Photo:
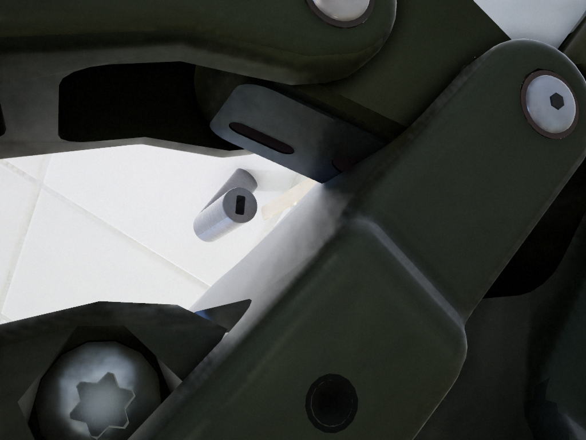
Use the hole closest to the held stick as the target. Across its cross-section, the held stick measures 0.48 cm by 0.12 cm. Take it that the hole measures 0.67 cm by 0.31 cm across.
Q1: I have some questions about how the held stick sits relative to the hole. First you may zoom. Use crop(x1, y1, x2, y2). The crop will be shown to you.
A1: crop(210, 190, 310, 290)
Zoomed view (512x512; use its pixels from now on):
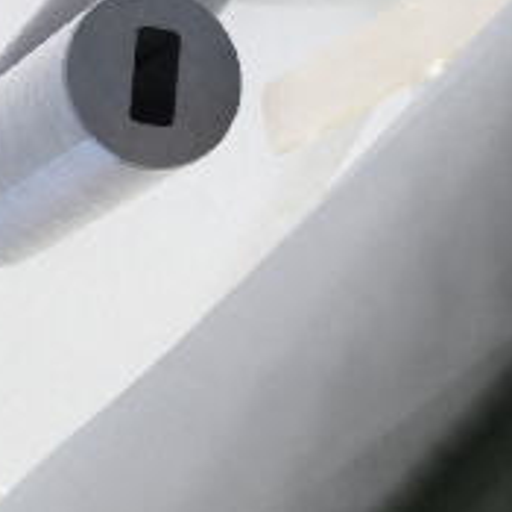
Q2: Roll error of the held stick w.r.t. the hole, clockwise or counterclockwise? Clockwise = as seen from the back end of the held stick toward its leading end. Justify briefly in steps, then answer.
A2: Across its leading end, its midline runs from [268, 86] to [276, 156]
Matched to the hole, that would run from [275, 86] to [269, 156]
So it's rolled about 13° counterclockwise
Answer: Counterclockwise
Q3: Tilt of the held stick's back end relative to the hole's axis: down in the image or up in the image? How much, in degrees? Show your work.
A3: Leading end at [272, 121]
30 mm back along its center line: [428, 28]
If it were straight, that would be at [453, 15]
The difference has a component of 15.3 px down in the image
At about 16.63 px/mm, that's 15.3 / 16.63 = 0.9 mm
Its back end leans asin(0.9 / 30) = 2° that way, so its leading end points up in the image
Answer: Down, 2 deg
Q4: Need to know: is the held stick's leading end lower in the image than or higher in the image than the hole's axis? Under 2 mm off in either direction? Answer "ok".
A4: Lower
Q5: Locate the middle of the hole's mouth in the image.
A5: [155, 76]
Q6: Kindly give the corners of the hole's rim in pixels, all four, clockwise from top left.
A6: [137, 24], [181, 32], [173, 128], [128, 121]
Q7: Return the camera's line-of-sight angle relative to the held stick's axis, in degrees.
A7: 21 deg
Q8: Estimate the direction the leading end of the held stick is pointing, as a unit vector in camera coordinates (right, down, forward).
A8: [-0.35, 0.17, 0.92]
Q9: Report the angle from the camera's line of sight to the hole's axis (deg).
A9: 23 deg
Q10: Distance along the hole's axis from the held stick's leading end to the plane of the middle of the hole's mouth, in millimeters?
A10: 2.5 mm
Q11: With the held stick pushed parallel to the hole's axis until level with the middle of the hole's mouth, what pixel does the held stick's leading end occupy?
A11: [259, 129]
